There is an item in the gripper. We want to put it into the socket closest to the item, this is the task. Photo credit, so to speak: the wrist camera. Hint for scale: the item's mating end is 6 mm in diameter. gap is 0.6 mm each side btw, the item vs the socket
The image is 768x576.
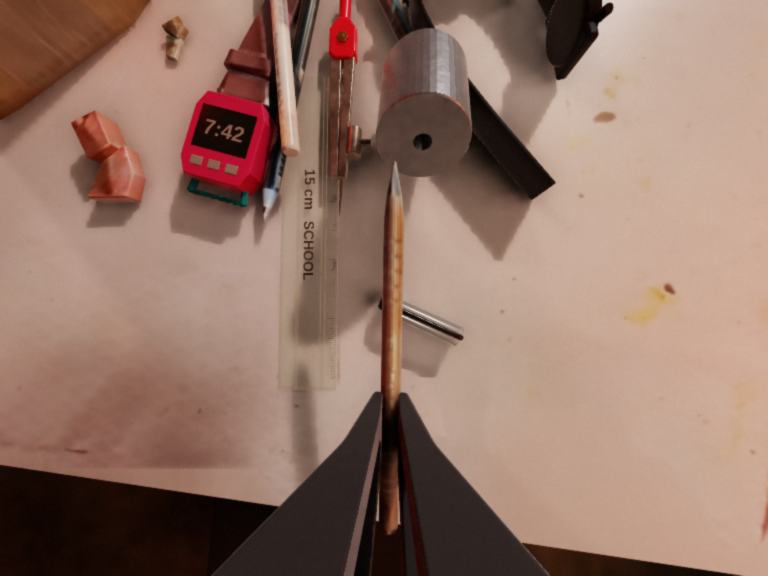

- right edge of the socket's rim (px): (432, 142)
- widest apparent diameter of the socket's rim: 19 px
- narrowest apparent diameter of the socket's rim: 16 px
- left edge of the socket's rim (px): (413, 142)
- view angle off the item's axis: 69 degrees

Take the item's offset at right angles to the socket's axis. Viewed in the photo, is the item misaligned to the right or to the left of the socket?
Left

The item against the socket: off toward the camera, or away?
toward the camera

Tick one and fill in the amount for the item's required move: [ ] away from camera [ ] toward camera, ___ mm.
Away from camera, 4.6 mm
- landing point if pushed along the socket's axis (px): (396, 130)
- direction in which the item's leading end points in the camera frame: [0.02, -1.00, -0.07]
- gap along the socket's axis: 15.1 mm
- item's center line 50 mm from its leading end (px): (391, 304)
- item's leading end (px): (394, 161)

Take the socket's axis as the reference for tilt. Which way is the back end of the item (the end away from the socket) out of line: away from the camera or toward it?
Away from the camera

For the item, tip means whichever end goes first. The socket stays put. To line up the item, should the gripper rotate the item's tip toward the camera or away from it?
Rotate the tip 26° away from the camera.
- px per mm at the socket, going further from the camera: 2.3
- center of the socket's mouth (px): (422, 142)
